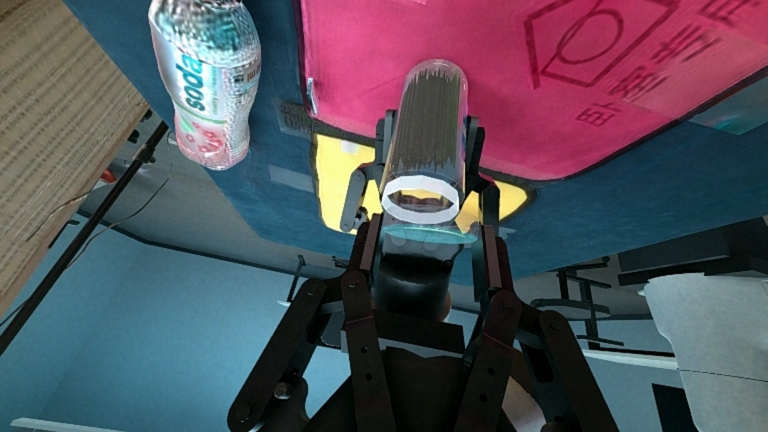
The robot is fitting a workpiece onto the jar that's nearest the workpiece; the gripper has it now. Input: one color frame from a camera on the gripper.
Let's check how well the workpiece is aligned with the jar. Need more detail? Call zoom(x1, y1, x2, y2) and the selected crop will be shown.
zoom(340, 100, 550, 310)
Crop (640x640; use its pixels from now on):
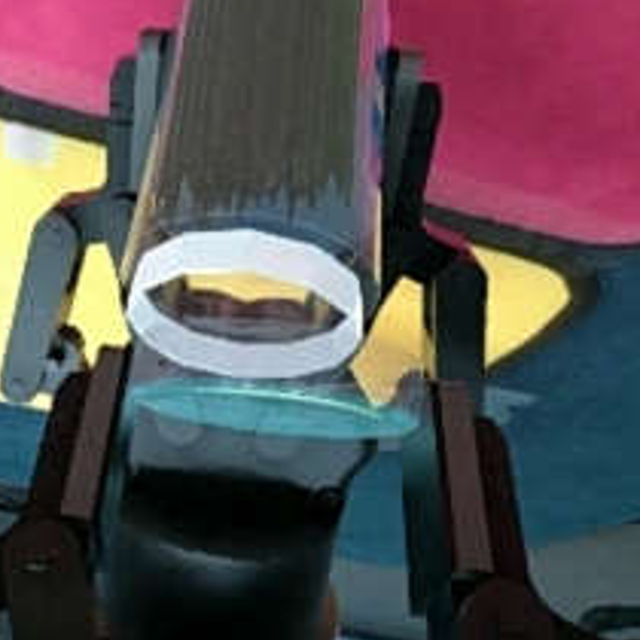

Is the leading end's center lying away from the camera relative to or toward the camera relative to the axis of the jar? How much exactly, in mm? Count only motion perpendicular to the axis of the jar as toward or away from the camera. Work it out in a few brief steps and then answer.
Leading end at (275, 355), jar at (240, 330)
Gap along the axis ≈ 7.1 mm
Pushed straight on, it lands at (278, 323)
Its miss has a component of 10.7 px toward the camera
Scale that way ≈ 2.33 px/mm
Offset = 10.7 / 2.33 = 4.6 mm
So: 4.6 mm toward

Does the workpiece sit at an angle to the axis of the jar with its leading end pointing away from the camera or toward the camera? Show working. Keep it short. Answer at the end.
Leading end at (275, 355)
10 mm back along its center line: (270, 405)
If it were straight, that would be at (270, 402)
The difference has a component of 4.8 px away from the camera
At about 2.02 px/mm, that's 4.8 / 2.02 = 2.4 mm
Its back end leans asin(2.4 / 10) = 14° that way, so its leading end points toward the camera
So: Toward

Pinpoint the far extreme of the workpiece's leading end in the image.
(268, 380)

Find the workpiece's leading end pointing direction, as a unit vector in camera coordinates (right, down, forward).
[0.13, -0.97, 0.20]

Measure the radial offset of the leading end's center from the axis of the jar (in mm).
8.7
